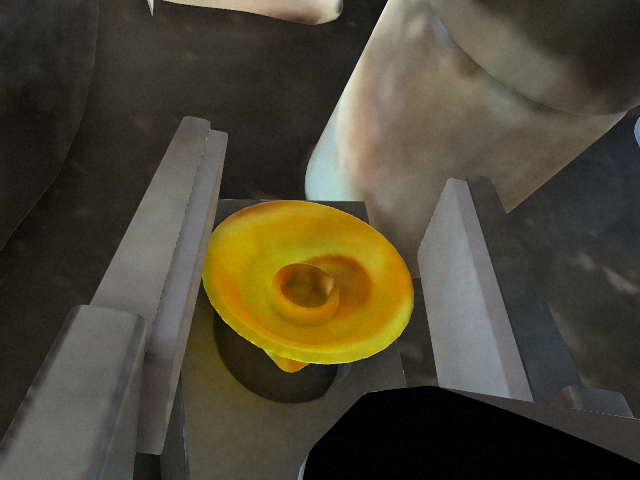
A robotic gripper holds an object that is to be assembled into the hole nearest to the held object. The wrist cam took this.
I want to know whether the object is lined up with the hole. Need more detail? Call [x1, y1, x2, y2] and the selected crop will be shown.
[130, 160, 450, 480]
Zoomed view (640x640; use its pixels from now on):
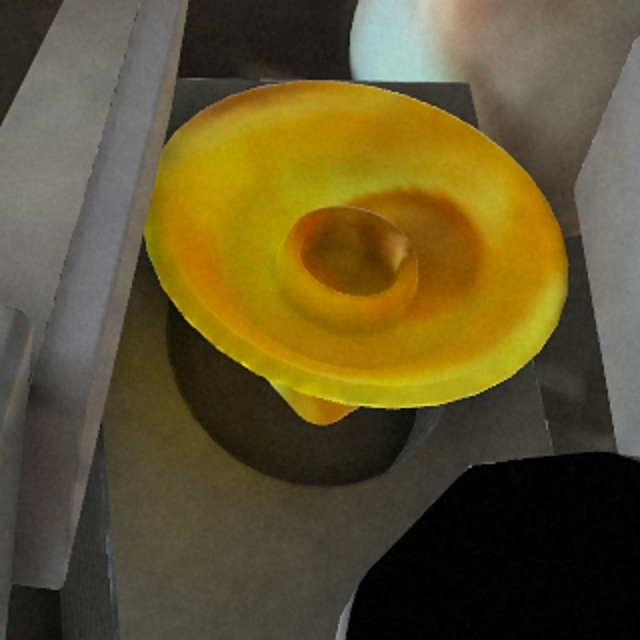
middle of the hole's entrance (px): (315,336)
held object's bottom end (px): (323,344)
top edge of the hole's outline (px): (318,201)
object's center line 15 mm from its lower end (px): (357,237)
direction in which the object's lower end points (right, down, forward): [-0.22, 0.71, 0.67]
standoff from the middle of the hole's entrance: 4.7 mm
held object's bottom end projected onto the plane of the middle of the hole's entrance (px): (310,360)
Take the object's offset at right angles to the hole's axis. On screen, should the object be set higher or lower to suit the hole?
higher
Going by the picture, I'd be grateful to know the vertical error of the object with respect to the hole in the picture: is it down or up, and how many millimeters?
Down, 2.5 mm
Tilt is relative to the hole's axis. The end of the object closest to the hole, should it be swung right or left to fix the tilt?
It should be swung left.
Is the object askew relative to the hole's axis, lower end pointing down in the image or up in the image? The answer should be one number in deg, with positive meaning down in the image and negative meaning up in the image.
18
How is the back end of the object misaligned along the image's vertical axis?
Tilted up
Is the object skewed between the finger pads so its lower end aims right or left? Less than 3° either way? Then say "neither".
neither
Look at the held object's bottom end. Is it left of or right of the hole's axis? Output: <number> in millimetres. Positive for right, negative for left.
-0.5
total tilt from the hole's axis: 19°
